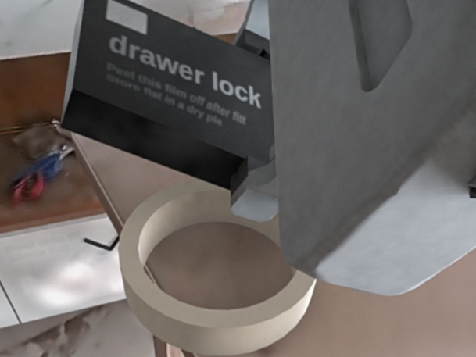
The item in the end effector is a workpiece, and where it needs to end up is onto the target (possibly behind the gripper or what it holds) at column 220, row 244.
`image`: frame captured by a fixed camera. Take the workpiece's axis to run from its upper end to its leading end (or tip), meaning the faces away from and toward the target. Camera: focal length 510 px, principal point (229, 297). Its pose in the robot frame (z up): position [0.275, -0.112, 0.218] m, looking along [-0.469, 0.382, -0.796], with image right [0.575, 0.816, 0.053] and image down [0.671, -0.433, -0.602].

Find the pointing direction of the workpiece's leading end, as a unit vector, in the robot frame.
[-0.38, -0.24, -0.89]
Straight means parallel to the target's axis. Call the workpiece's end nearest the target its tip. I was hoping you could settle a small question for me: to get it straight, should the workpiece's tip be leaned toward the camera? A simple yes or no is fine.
Yes
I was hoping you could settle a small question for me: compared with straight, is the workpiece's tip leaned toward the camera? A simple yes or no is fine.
No
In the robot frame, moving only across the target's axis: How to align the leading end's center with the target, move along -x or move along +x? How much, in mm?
19.6 mm +x
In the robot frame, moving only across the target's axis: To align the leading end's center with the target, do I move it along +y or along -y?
-y
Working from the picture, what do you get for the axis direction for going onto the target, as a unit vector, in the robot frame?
[0.00, 0.00, -1.00]
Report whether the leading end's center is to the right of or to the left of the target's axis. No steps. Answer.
right
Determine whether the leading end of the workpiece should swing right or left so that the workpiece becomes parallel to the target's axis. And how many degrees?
25° right
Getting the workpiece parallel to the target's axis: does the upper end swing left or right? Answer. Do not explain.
left
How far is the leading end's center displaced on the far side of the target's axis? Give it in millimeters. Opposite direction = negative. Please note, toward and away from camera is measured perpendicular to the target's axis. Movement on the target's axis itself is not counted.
+28.8
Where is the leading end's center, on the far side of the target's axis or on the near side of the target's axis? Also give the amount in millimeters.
28.8 mm to the far side
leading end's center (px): (239, 141)
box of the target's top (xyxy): [118, 178, 319, 328]
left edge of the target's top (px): (118, 237)
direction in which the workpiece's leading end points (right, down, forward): [-0.46, 0.39, 0.79]
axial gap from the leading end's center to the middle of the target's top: 34.9 mm
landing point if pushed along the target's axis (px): (234, 202)
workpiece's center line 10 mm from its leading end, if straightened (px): (240, 121)
